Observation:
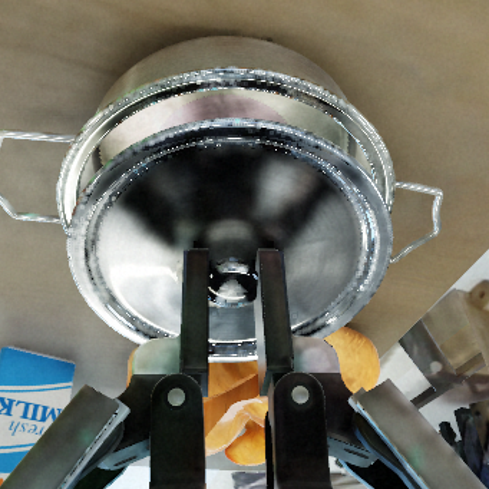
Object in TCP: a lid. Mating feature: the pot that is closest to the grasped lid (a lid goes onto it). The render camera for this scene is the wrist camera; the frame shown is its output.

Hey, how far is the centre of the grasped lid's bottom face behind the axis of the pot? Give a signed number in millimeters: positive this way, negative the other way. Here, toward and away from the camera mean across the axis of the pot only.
10
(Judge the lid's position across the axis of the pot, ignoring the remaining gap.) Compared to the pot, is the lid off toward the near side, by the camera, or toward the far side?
Toward the far side, 10 mm.
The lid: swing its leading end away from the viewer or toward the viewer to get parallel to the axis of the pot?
toward
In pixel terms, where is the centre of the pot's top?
(227, 221)
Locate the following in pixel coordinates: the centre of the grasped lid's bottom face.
(231, 259)
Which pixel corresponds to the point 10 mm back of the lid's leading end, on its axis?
(232, 282)
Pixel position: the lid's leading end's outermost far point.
(235, 345)
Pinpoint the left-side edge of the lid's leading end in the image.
(93, 266)
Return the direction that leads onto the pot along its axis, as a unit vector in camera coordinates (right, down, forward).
[-0.04, -0.77, 0.64]
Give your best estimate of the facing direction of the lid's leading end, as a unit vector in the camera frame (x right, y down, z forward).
[-0.04, -0.68, 0.73]
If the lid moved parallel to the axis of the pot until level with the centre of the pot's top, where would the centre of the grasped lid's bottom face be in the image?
(230, 243)
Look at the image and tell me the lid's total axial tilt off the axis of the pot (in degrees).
8
